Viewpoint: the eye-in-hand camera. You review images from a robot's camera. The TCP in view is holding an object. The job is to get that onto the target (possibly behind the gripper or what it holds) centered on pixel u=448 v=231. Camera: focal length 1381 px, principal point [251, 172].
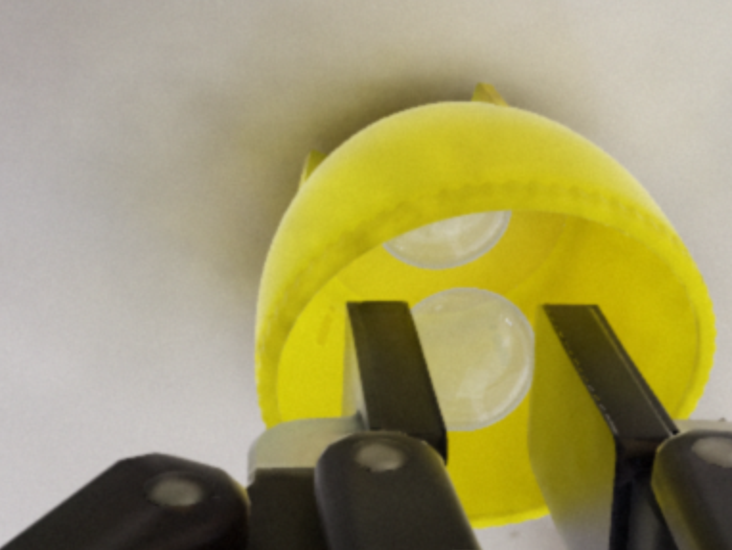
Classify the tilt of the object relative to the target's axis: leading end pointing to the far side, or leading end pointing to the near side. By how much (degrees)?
far side, 9.1 degrees

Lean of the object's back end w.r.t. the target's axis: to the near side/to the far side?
near side

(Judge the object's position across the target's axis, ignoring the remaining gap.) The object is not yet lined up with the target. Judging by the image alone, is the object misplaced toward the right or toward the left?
Toward the left
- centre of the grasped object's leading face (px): [457, 349]
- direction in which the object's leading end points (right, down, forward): [-0.02, -0.45, 0.89]
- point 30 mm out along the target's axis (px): [491, 384]
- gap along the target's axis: 22.6 mm
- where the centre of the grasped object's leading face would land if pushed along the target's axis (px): [428, 237]
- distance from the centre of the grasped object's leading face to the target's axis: 2.8 mm
